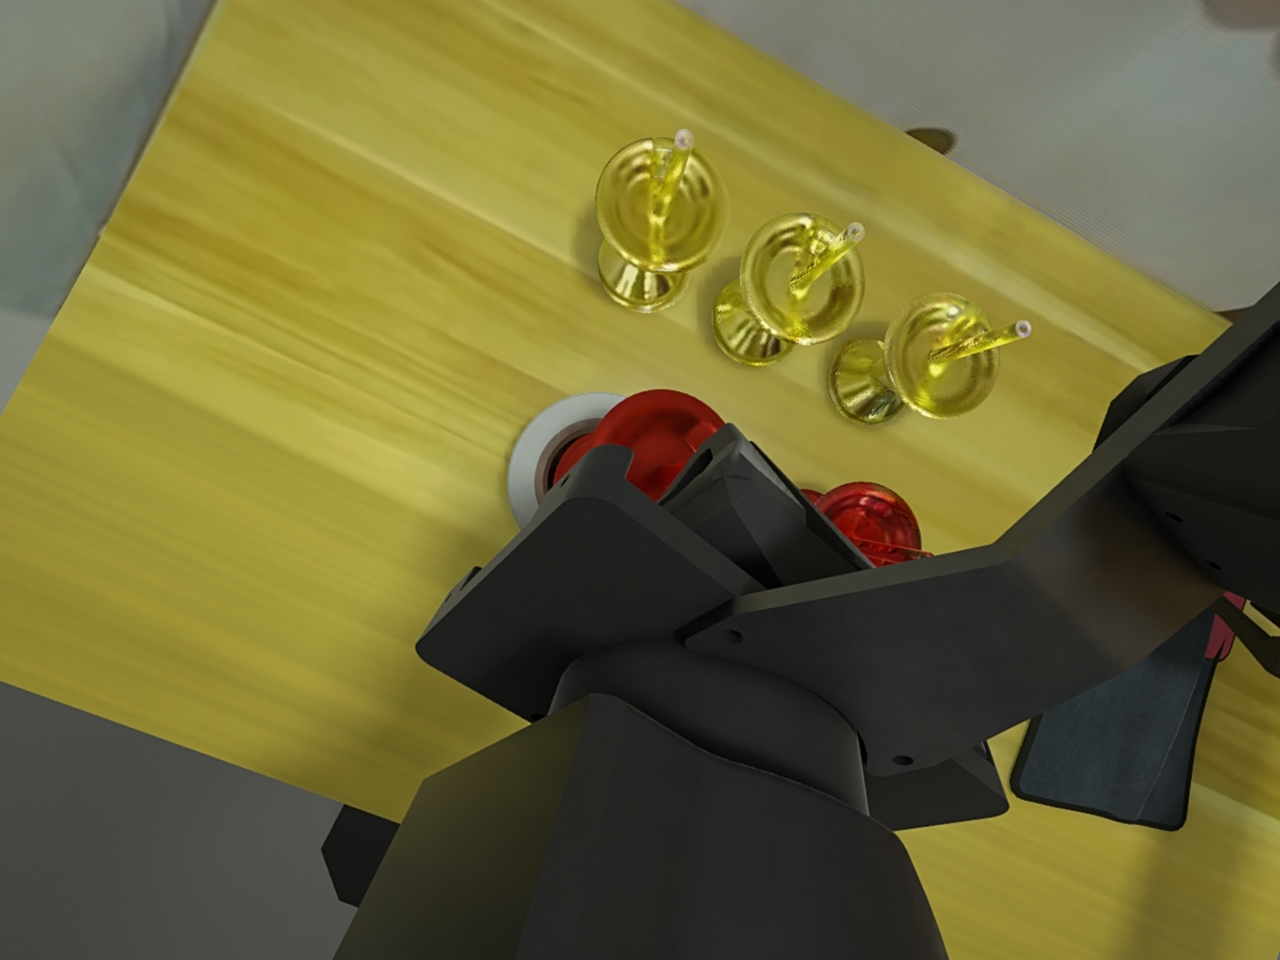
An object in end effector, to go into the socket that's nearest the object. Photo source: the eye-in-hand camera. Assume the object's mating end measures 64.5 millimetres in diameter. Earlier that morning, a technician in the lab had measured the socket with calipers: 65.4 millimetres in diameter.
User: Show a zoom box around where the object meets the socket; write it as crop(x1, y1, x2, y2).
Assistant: crop(480, 350, 750, 620)
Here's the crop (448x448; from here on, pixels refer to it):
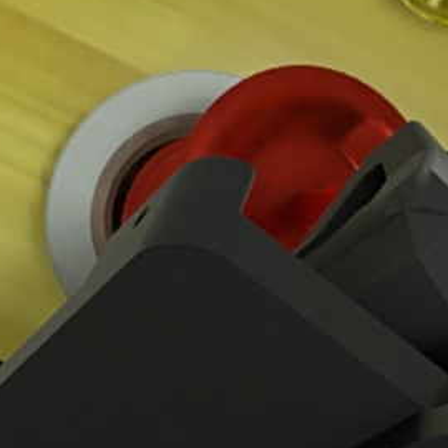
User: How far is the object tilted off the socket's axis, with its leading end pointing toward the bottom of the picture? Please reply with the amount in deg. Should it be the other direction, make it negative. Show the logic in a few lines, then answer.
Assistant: Leading end at (216, 229)
50 mm back along its center line: (276, 217)
If it were straight, that would be at (228, 232)
The difference has a component of 15.5 px toward the top of the picture
At about 3.63 px/mm, that's 15.5 / 3.63 = 4.3 mm
Its tail end leans asin(4.3 / 50) = 5° that way, so its leading end points toward the bottom of the picture
So: +5
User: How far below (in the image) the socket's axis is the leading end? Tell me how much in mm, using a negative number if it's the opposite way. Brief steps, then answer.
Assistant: Leading end at (216, 229), socket at (199, 220)
Gap along the axis ≈ 12.3 mm
Pushed straight in, it lands at (214, 229)
Its miss has a component of 8.9 px toward the bottom of the picture
Scale that way ≈ 2.87 px/mm
Offset = 8.9 / 2.87 = 3.1 mm
So: +3.1
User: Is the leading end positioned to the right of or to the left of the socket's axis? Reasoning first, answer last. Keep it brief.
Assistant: Leading end at (216, 229), socket at (199, 220)
Gap along the axis ≈ 12.3 mm
Pushed straight in, it lands at (214, 229)
Its miss has a component of 14.8 px to the right
Scale that way ≈ 2.87 px/mm
Offset = 14.8 / 2.87 = 5.2 mm
So: Right
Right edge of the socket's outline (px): (292, 220)
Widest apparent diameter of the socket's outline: 188 px
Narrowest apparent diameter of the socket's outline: 187 px
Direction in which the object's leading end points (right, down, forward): [-0.38, 0.09, 0.92]
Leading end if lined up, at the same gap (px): (201, 220)
